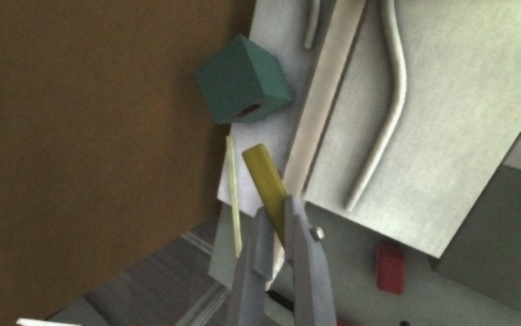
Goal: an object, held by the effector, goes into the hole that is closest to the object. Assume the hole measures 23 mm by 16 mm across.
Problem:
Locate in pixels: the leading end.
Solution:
(252, 147)

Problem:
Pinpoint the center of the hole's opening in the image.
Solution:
(247, 111)

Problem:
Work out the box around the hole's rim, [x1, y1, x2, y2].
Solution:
[231, 104, 262, 117]

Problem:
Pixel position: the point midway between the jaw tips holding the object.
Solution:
(279, 206)

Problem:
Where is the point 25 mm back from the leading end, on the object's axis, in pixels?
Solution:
(265, 177)

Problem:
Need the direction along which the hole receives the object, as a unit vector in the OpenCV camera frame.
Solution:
[-0.38, -0.93, 0.00]

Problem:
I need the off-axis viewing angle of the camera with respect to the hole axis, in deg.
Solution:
76°

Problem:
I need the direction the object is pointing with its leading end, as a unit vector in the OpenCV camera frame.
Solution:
[-0.41, -0.91, 0.07]

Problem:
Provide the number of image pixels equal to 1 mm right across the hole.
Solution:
1.2

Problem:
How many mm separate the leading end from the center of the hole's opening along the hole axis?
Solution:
30 mm

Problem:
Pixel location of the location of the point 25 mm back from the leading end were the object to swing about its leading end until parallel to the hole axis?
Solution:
(264, 177)

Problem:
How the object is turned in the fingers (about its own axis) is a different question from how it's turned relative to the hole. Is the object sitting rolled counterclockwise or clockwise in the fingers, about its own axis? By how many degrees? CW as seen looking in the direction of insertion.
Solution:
clockwise, 17°

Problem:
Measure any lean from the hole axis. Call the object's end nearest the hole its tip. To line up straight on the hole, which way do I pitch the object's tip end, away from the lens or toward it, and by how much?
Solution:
Toward the lens, 4°

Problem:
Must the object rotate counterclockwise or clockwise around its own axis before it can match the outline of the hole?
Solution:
counterclockwise

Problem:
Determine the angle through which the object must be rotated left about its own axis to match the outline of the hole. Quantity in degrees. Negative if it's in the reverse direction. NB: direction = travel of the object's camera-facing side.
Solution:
+20

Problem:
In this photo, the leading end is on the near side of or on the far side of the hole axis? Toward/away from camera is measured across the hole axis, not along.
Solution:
near side
